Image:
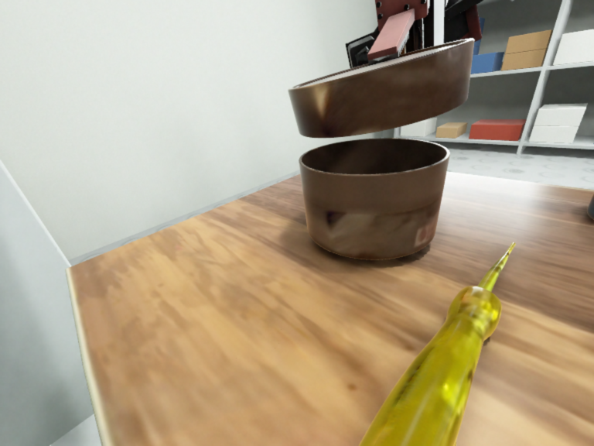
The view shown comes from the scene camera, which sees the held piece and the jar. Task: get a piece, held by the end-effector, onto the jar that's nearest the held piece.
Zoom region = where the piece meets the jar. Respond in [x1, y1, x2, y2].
[230, 40, 500, 310]
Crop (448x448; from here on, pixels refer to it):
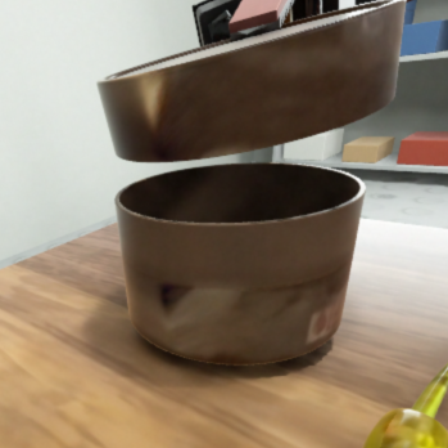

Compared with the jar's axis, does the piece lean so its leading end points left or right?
Right

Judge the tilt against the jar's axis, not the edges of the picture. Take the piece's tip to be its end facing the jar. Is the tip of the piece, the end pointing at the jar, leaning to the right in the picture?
Yes

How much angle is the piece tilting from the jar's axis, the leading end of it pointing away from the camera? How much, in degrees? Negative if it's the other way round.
+4

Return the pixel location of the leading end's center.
(240, 120)

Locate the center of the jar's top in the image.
(230, 186)

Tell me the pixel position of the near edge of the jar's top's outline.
(228, 225)

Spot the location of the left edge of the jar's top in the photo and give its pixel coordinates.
(117, 192)

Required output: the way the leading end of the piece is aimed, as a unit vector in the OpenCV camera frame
[0.24, 0.83, 0.49]

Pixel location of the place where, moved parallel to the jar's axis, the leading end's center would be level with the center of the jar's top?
(237, 188)
